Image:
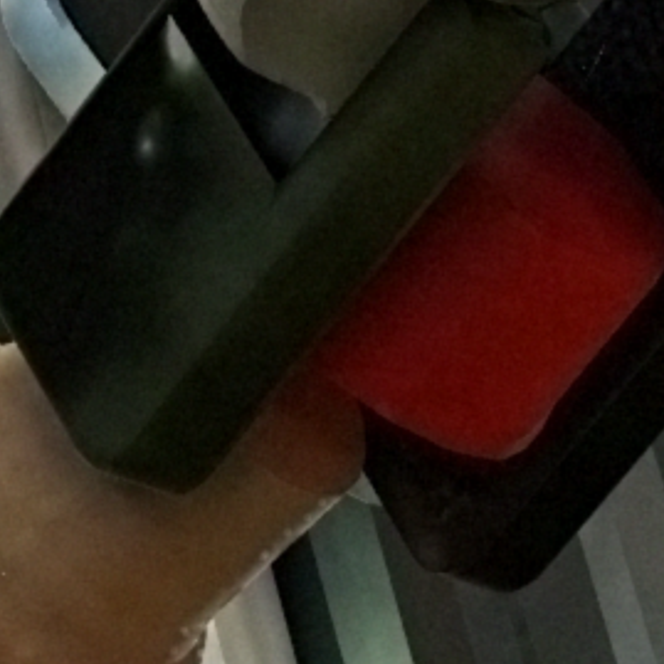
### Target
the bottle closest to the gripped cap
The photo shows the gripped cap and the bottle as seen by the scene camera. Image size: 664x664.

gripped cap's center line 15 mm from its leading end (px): [520, 134]
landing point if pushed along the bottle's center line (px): [293, 375]

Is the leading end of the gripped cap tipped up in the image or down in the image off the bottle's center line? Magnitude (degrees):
down, 14°

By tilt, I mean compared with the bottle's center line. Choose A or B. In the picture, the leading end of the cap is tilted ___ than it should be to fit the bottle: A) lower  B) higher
A

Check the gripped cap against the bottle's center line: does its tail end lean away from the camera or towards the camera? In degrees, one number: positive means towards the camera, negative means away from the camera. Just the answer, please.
-7

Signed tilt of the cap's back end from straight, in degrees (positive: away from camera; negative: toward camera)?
+7°
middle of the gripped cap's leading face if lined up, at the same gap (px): [341, 312]
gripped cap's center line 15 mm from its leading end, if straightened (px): [553, 186]
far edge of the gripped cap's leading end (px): [428, 283]

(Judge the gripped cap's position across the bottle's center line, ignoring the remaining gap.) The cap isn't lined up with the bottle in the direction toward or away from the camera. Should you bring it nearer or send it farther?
Nearer
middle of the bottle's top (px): [265, 368]
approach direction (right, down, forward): [-0.70, 0.51, 0.49]
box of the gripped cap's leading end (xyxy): [207, 185, 528, 458]
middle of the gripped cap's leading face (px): [368, 320]
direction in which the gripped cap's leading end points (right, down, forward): [-0.58, 0.72, 0.38]

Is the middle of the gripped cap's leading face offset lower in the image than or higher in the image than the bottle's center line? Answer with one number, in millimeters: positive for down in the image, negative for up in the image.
1

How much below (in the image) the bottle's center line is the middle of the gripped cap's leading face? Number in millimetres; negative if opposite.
1
